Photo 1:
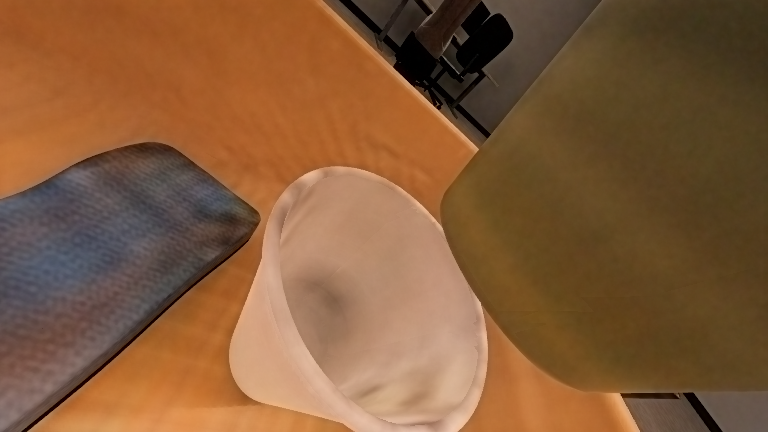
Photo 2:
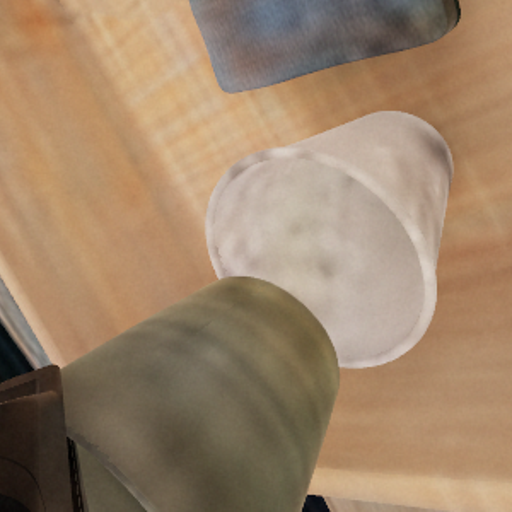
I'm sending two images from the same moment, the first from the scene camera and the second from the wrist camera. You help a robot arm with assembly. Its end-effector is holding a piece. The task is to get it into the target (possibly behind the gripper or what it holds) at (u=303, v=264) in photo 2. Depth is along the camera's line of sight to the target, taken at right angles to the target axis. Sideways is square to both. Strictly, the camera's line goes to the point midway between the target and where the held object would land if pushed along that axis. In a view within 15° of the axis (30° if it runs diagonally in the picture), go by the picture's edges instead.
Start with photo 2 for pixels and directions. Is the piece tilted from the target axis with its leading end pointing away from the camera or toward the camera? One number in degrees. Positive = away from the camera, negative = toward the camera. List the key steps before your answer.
If it were straight, the piece would be seen about 50° from end-on
It's seen about 47° from end-on
Its tail end leans 50 - 47 = 3° toward the camera, so its leading end points away from the camera
Final answer: 3
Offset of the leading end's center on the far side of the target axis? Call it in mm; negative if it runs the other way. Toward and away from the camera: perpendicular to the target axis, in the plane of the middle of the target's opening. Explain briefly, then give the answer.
Photo 2: leading end at [264, 344], target at [303, 264]
Photo 1: leading end at [508, 271], target at [402, 266]
Let g be the gap along the axis, d the offset away from photo 2's camera, and s the offset to the right in photo 2
s ≈ 7.5 mm
In photo 2 it looks 28.7 mm out along the axis: 0.66 g + 0.75 d - 0.02 s = 28.7
In photo 1 it looks 22.8 mm out along the axis: 0.79 g - 0.22 d + 0.57 s = 22.8
Solving: g = 27.4 mm, d = 14.3 mm
Final answer: 14.3
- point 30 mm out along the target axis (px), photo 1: [477, 217]
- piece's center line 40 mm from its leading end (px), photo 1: [706, 163]
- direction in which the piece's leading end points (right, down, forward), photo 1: [-0.60, 0.60, 0.53]
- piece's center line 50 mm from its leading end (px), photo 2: [175, 452]
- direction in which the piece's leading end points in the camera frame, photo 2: [0.58, -0.33, 0.75]
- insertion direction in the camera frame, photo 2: [0.60, -0.37, 0.71]
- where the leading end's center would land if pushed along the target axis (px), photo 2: [301, 300]
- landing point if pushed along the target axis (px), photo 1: [432, 306]
